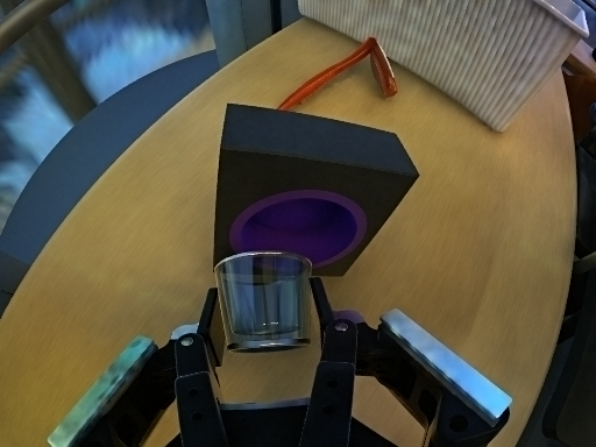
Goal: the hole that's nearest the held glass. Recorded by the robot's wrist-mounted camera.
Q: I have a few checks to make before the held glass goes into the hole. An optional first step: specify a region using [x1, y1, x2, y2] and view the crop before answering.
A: [120, 120, 420, 420]
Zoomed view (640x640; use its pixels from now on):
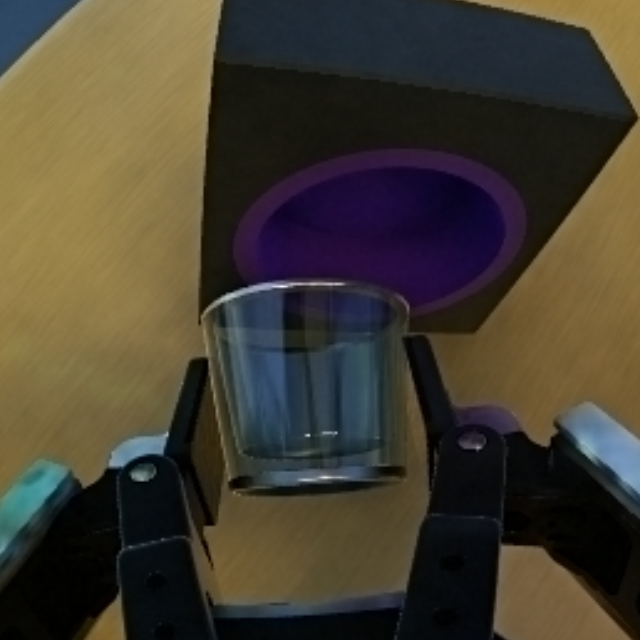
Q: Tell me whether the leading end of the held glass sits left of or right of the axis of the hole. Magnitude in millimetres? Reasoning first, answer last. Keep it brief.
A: Leading end at (305, 319), hole at (382, 252)
Gap along the axis ≈ 4.9 mm
Pushed straight in, it lands at (304, 301)
Its miss has a component of 81.8 px left
Scale that way ≈ 4.36 px/mm
Offset = 81.8 / 4.36 = 18.8 mm
Answer: Left, 18.8 mm
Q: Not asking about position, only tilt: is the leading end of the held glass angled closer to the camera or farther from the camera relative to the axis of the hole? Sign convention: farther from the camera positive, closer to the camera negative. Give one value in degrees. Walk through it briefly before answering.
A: If it were straight, the held glass would be seen about 62° from end-on
It's seen about 70° from end-on
Its back end leans 70 - 62 = 8° farther from the camera, so its leading end points closer to the camera
Answer: -8
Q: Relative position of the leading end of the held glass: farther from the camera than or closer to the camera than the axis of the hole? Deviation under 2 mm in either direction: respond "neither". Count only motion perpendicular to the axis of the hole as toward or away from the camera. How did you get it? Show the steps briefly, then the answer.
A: Leading end at (305, 319), hole at (382, 252)
Gap along the axis ≈ 4.9 mm
Pushed straight in, it lands at (304, 301)
Its miss has a component of 41.9 px farther from the camera
Scale that way ≈ 2.31 px/mm
Offset = 41.9 / 2.31 = 18.1 mm
Answer: Farther
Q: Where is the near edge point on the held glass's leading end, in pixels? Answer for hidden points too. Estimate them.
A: (294, 277)
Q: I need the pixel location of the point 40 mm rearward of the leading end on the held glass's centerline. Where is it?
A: (318, 488)
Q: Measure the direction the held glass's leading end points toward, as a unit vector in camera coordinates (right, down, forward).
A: [-0.11, -0.87, 0.48]
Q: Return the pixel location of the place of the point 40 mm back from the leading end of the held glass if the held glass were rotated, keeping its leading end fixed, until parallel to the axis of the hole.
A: (316, 484)
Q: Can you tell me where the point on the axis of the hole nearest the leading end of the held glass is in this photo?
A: (384, 271)
